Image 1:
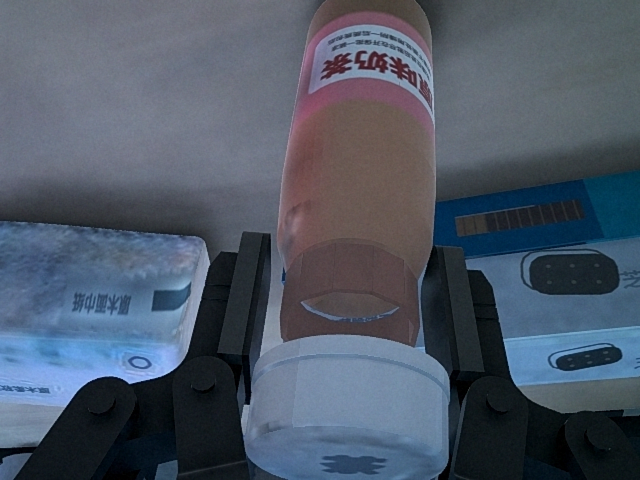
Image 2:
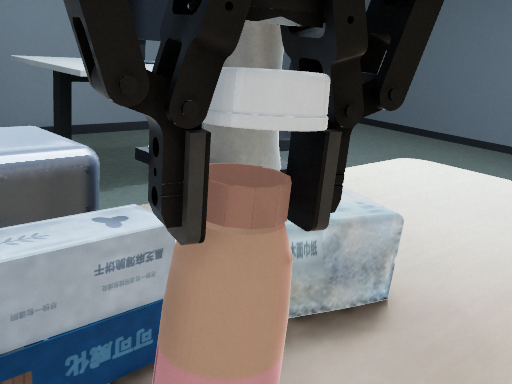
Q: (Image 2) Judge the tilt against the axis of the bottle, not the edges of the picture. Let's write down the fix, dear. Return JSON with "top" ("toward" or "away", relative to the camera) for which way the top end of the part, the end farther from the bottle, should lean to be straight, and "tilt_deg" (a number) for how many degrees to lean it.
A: {"top": "toward", "tilt_deg": 5}
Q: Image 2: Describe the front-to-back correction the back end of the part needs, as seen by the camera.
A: Leaning toward the camera
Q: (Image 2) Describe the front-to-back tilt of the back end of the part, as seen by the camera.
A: Leaning away from the camera
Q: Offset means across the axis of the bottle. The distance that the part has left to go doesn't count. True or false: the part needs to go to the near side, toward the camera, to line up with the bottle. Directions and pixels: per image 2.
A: False
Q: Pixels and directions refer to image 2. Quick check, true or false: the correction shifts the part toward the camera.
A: False
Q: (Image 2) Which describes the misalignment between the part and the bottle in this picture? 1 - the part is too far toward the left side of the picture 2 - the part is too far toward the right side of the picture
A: 2
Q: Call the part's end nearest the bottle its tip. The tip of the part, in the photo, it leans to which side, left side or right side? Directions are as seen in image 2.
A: right
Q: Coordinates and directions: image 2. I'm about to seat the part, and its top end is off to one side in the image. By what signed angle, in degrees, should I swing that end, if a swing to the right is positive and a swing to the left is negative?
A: 2°
